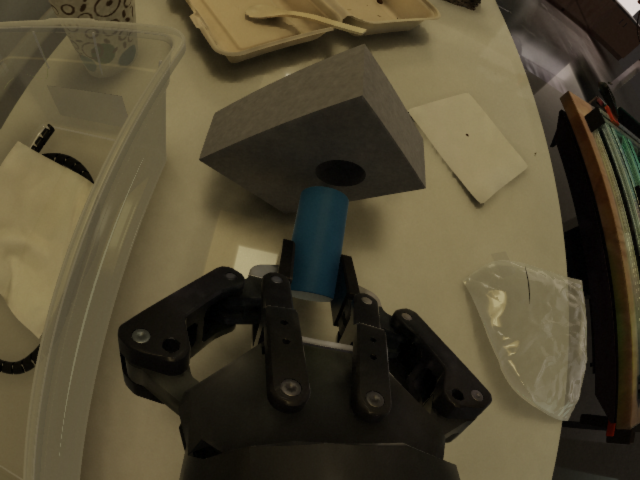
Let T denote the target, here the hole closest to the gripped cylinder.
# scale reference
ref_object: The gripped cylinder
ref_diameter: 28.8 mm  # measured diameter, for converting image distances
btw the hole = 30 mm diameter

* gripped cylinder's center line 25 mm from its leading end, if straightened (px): [320, 237]
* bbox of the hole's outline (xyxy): [315, 159, 365, 186]
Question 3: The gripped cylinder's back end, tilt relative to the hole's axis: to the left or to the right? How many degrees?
3° left
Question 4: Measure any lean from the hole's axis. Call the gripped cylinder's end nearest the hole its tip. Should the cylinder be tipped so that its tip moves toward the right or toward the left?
Its tip should move toward the left.
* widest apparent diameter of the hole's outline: 51 px
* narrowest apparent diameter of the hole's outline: 26 px
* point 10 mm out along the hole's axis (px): [339, 188]
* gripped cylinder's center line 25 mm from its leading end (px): [318, 237]
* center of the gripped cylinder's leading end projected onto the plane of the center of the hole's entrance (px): [327, 178]
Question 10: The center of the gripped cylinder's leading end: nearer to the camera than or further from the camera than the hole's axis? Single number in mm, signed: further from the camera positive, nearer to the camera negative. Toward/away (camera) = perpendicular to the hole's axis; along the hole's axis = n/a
6.5
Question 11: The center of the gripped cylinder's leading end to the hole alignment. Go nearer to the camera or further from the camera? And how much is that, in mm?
6.5 mm nearer
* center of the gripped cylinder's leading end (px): [324, 197]
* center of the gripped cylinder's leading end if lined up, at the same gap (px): [338, 194]
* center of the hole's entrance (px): [340, 174]
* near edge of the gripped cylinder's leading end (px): [325, 186]
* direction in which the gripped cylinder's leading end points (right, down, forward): [0.16, -0.93, 0.32]
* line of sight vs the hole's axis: 59°
